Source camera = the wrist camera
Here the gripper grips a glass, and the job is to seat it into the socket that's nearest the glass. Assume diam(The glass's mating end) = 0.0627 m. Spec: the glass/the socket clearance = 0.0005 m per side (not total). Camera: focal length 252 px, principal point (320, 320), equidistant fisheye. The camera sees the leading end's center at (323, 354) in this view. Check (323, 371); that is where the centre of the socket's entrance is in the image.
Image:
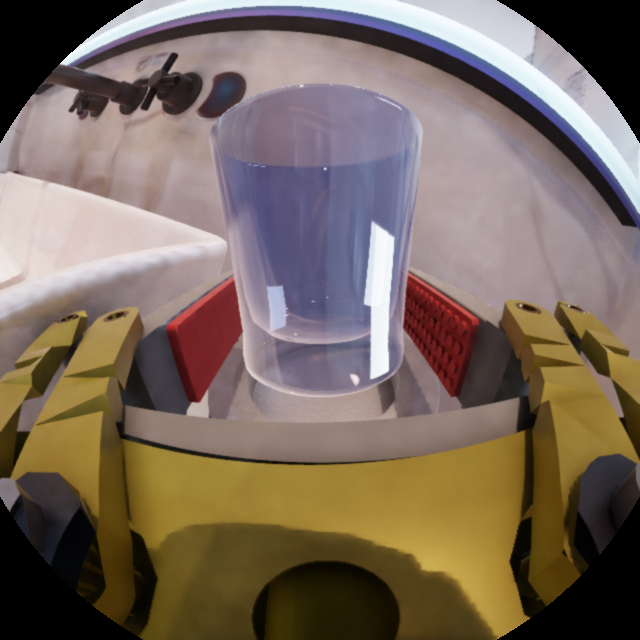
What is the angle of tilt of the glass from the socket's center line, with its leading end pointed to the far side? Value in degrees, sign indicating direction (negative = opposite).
-13
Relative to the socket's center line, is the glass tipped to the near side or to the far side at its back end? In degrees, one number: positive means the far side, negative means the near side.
13
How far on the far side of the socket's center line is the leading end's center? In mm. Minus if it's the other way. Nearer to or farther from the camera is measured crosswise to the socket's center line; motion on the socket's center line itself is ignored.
1.2
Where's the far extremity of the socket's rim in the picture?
(322, 329)
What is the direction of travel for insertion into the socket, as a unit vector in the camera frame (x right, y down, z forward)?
[0.03, 0.85, 0.52]
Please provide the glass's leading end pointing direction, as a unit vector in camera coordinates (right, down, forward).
[0.03, 0.95, 0.31]
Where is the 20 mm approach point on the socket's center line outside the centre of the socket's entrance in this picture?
(322, 331)
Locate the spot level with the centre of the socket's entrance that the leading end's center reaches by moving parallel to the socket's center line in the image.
(323, 369)
